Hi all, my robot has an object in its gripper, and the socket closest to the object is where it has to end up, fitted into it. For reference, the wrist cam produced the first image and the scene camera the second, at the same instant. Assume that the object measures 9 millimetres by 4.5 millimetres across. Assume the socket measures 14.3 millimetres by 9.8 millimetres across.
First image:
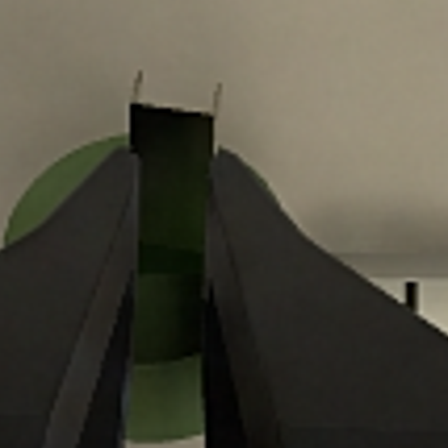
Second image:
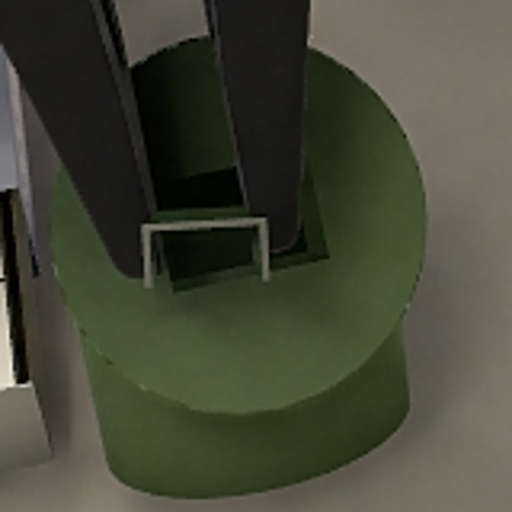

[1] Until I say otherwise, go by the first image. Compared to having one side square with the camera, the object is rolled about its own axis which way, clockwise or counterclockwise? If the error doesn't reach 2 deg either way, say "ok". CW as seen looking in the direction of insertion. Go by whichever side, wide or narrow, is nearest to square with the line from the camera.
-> clockwise
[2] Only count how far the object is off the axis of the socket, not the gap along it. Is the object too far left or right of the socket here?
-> right
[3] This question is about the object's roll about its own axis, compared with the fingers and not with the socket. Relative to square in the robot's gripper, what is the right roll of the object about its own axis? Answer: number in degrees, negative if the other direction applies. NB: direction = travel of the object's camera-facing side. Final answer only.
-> -9
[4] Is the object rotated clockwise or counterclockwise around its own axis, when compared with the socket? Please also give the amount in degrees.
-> clockwise, 9 deg
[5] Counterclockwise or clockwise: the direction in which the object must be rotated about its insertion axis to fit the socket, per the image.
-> counterclockwise
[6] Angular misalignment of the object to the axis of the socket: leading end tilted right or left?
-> left
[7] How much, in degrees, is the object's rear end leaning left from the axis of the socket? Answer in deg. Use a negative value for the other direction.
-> -4
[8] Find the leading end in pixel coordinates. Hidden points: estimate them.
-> [172, 231]
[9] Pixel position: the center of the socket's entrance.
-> [144, 240]
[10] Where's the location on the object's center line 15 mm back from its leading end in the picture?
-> [174, 152]
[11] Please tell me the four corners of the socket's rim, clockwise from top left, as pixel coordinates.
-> [87, 207], [205, 206], [205, 274], [82, 275]
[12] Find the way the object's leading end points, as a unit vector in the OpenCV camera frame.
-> [-0.01, 0.67, 0.74]
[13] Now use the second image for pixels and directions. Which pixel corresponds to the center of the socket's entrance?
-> [240, 221]
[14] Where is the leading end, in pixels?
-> [205, 233]
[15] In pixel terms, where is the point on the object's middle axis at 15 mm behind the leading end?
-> [205, 244]
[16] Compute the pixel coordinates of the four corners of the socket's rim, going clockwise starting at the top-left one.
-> [150, 184], [306, 151], [329, 258], [173, 293]
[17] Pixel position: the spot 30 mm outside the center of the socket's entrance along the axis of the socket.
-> [276, 232]
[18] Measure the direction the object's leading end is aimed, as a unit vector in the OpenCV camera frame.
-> [-0.03, 0.06, 1.00]
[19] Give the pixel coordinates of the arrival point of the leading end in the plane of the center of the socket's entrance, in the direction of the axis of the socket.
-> [204, 233]
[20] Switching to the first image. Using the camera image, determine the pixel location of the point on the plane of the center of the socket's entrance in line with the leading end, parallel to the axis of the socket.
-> [173, 238]
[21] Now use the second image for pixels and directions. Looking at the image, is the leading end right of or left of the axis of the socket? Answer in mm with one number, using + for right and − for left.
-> -3.2
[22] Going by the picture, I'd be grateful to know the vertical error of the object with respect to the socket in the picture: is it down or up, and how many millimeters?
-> Down, 1.0 mm
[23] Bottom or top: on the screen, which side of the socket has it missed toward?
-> bottom
